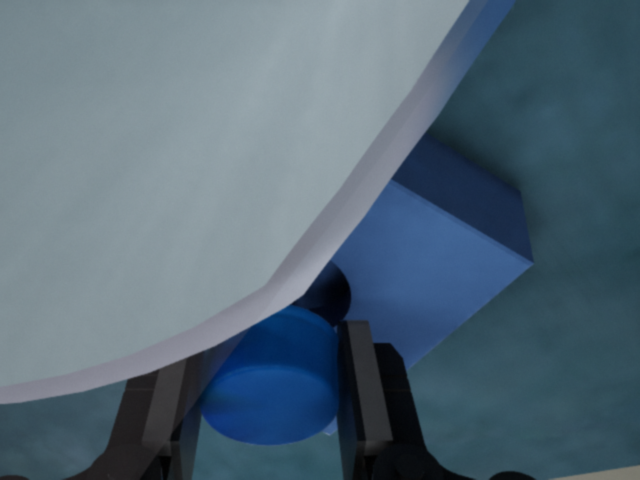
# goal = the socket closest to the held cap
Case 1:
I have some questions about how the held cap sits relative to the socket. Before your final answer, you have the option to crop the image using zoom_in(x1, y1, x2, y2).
zoom_in(150, 180, 400, 430)
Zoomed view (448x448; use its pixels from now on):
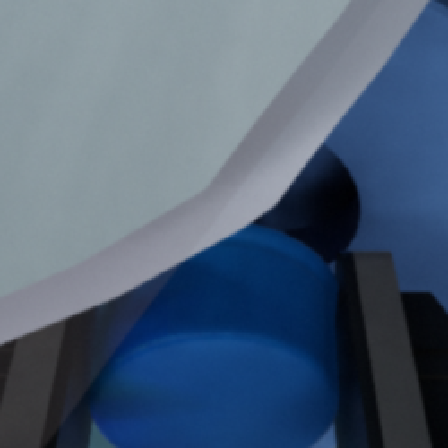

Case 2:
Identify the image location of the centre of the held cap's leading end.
(217, 299)

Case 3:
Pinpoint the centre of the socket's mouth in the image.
(242, 199)

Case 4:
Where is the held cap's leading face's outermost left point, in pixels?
(92, 284)

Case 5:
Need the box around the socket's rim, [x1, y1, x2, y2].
[126, 107, 360, 280]

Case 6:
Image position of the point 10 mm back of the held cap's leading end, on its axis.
(215, 360)

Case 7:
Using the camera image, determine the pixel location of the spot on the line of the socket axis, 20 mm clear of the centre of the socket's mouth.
(213, 307)

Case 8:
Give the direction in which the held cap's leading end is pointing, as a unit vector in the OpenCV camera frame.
[-0.04, -0.64, 0.77]

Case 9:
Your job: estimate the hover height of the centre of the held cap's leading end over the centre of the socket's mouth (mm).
16.2 mm

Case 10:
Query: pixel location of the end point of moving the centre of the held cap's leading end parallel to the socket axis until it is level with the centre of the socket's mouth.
(240, 213)

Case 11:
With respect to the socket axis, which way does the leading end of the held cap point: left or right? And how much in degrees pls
Left, 10 deg

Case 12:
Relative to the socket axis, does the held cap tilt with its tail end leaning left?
No

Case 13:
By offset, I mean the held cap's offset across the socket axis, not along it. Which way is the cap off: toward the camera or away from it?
Away from the camera, 2.8 mm.
